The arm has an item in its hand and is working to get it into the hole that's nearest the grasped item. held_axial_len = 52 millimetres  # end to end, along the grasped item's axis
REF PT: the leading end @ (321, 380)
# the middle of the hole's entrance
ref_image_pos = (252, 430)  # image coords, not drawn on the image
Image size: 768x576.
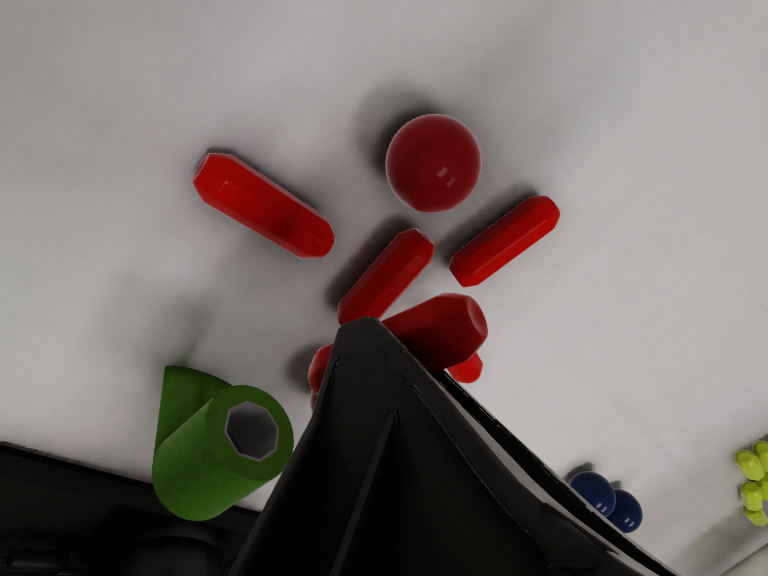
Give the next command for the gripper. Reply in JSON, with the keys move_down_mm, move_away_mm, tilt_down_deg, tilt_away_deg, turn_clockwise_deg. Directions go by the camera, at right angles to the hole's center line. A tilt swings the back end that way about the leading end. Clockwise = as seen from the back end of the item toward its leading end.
{"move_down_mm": -0.7, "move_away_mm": -0.2, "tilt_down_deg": -12, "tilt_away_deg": 2, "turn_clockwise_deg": 0}
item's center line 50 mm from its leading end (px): (470, 319)
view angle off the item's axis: 50 deg
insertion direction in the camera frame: [-0.69, 0.57, 0.45]
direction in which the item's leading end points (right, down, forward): [-0.79, 0.39, 0.48]

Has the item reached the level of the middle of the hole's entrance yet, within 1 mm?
no
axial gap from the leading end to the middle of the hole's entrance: 35.0 mm
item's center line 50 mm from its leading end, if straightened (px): (449, 282)
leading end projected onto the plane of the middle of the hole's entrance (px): (254, 431)
